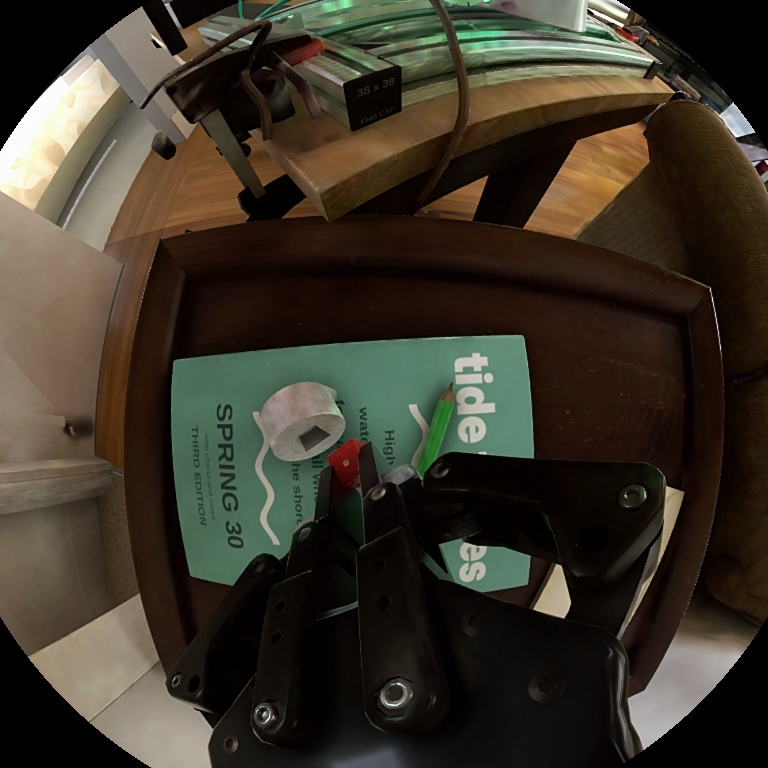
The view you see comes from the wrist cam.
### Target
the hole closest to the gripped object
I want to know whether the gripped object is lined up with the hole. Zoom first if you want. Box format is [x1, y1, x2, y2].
[270, 360, 420, 510]
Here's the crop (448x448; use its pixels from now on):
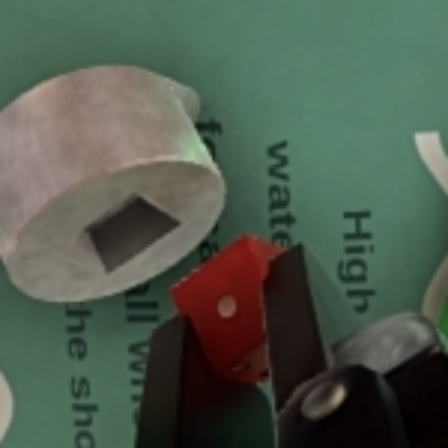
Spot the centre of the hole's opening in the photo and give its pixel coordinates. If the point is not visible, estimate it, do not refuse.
(120, 236)
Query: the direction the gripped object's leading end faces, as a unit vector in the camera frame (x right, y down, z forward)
[-0.44, -0.73, 0.53]
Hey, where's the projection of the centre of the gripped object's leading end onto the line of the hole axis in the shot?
(162, 322)
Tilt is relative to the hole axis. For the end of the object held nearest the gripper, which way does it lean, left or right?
left
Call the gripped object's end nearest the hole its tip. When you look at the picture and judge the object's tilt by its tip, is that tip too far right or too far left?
The tip is too far right.
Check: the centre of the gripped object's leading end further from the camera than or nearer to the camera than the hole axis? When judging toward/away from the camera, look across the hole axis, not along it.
nearer
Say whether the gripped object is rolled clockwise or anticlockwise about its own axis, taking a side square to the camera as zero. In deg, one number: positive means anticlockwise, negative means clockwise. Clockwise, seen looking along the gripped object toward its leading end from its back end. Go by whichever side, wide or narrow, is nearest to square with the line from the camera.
25.2
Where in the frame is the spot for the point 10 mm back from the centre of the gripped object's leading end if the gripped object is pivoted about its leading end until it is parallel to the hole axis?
(265, 326)
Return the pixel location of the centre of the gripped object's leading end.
(233, 269)
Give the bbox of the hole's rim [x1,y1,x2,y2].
[54, 193, 182, 275]
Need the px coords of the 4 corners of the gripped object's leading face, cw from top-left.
(166, 288), (244, 231), (297, 250), (223, 302)
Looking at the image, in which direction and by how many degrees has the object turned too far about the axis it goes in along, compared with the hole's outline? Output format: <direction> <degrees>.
counterclockwise 10.0
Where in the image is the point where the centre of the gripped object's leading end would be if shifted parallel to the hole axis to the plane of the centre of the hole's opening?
(187, 184)
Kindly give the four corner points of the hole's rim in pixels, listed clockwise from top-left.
(54, 250), (135, 193), (182, 223), (107, 275)
